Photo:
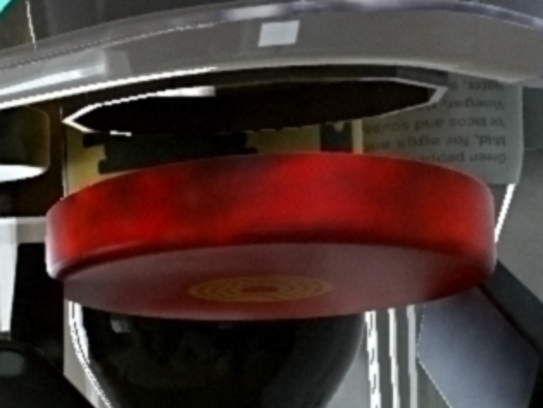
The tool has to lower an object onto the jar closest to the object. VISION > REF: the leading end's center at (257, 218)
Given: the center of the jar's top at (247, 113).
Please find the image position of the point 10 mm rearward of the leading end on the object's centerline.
(259, 283)
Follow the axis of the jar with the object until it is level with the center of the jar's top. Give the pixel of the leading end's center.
(253, 109)
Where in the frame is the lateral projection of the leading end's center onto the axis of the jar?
(251, 219)
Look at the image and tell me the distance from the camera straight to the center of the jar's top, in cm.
16.0 cm
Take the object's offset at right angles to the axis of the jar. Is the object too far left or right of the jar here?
right
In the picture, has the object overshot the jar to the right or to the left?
It has overshot to the right.
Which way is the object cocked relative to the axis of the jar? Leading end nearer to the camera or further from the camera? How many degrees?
Further, 13°
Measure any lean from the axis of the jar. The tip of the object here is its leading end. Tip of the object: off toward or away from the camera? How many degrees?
Away, 13°
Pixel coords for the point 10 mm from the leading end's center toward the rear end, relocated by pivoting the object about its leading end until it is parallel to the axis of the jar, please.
(259, 284)
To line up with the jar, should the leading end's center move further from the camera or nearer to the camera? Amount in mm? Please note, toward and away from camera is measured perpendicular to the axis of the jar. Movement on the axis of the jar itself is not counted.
Unclear from this view: somewhere between 3 mm nearer and 7 mm further. A closer look or another angle would help.
